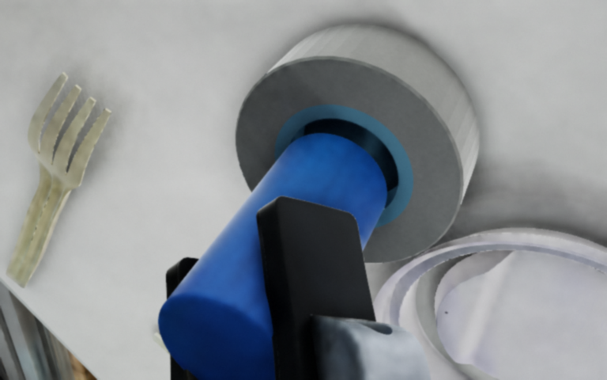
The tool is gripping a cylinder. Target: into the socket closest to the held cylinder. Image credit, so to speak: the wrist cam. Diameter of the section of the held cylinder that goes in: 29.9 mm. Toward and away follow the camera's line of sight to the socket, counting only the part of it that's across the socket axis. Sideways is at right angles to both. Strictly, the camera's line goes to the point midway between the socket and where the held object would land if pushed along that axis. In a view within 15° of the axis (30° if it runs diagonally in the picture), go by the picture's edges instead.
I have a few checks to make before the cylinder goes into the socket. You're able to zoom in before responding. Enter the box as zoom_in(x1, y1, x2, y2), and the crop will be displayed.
zoom_in(140, 40, 480, 380)
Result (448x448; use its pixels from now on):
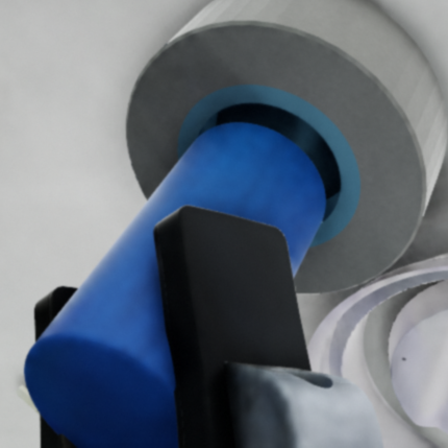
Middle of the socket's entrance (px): (265, 172)
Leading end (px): (254, 187)
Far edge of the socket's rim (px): (234, 219)
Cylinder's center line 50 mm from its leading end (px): (137, 366)
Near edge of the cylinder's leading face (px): (287, 136)
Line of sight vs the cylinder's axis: 41 degrees
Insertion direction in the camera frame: [0.39, -0.55, 0.74]
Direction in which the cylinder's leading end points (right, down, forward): [0.39, -0.55, 0.73]
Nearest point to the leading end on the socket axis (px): (261, 178)
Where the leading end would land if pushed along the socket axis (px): (257, 181)
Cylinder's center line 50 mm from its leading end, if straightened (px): (137, 364)
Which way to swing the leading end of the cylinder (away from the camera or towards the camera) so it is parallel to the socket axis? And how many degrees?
0 degrees
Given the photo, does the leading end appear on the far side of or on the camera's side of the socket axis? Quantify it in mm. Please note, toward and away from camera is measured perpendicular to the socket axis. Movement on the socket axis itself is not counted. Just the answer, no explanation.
Far side, 3.0 mm
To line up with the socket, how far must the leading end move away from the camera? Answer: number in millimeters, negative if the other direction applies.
-3.0
